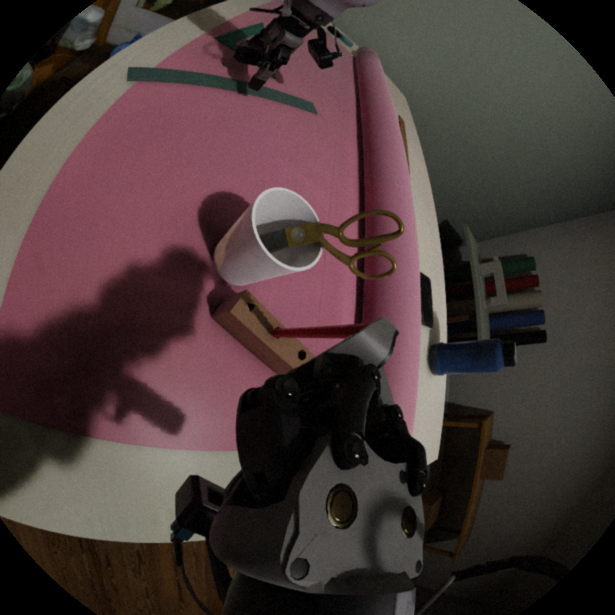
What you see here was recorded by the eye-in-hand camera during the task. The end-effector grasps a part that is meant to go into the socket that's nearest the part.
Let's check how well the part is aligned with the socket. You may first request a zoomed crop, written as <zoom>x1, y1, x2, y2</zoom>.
<zoom>230, 280, 330, 380</zoom>
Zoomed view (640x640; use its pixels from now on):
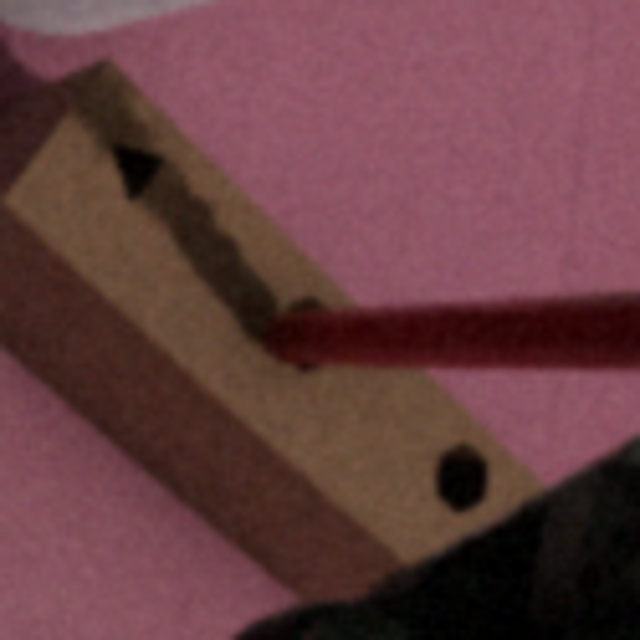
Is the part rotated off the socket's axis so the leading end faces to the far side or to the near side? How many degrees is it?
far side, 13 degrees
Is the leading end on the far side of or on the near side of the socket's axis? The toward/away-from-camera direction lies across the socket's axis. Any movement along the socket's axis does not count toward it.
near side
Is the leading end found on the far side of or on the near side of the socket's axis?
near side
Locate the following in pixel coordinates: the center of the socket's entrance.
(308, 333)
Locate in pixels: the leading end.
(286, 337)
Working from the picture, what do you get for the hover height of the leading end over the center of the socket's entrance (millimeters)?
3.3 mm
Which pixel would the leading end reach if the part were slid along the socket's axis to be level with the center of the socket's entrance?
(274, 339)
